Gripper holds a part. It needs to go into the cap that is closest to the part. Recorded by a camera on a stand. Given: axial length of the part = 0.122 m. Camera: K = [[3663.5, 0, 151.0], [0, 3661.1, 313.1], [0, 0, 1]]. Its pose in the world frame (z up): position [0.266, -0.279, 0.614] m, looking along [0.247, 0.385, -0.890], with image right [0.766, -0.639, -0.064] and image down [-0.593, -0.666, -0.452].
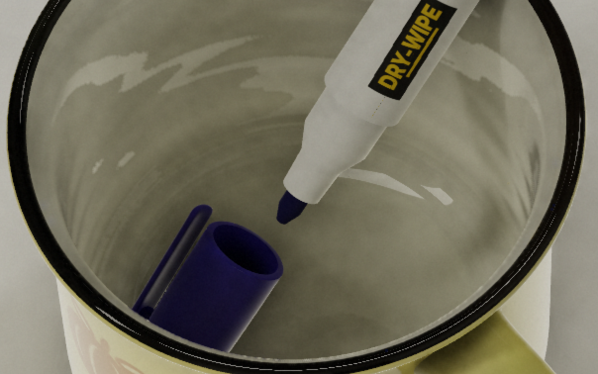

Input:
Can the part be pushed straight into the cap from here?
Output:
Not yet. Move the part 2 mm left. Then slide it straight in.

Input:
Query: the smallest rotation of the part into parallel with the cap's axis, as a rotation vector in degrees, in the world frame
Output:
[0, 0, 0]

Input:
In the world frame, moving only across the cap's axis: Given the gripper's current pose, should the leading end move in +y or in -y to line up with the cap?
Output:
+y

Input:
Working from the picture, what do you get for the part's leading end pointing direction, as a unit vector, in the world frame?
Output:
[-0.69, -0.01, -0.72]
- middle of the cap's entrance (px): (245, 249)
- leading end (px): (279, 222)
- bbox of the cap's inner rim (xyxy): [213, 224, 278, 274]
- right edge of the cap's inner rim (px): (276, 270)
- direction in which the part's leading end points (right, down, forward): [-0.48, 0.74, 0.47]
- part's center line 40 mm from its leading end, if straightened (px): (396, 47)
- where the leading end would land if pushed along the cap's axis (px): (258, 254)
